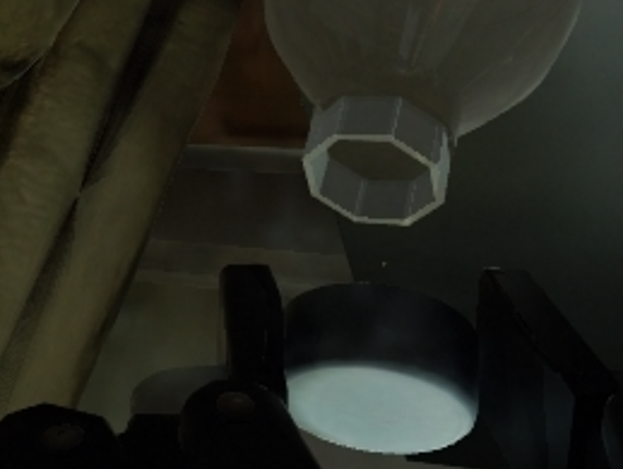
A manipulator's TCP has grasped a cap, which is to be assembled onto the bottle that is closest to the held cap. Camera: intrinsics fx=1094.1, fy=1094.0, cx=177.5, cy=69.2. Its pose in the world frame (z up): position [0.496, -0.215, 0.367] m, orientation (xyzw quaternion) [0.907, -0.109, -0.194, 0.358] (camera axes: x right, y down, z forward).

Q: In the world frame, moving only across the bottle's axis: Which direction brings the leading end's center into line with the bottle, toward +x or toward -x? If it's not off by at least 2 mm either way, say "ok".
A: -x

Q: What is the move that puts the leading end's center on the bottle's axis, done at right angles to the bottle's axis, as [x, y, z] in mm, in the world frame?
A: [-4.5, 3.5, 0.0]

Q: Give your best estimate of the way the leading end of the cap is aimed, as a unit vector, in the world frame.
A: [-0.04, 0.07, -1.00]

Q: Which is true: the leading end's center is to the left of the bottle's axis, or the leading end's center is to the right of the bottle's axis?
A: Right

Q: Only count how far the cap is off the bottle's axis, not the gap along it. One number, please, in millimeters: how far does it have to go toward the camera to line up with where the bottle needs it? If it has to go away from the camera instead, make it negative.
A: +2 mm

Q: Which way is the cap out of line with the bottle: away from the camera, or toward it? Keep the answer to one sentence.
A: It is out of line away from the camera.

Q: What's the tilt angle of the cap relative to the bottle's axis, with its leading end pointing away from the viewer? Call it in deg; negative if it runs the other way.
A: -3

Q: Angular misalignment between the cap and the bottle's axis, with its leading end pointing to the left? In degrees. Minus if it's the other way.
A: 4

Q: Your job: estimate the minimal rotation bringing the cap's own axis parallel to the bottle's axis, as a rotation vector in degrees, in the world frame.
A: [-4, -2, 0]
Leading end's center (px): (378, 333)
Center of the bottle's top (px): (372, 181)
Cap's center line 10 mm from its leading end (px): (371, 393)
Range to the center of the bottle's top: 18.9 cm
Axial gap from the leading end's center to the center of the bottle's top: 28 mm
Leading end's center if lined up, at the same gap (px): (344, 318)
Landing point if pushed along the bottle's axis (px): (402, 194)
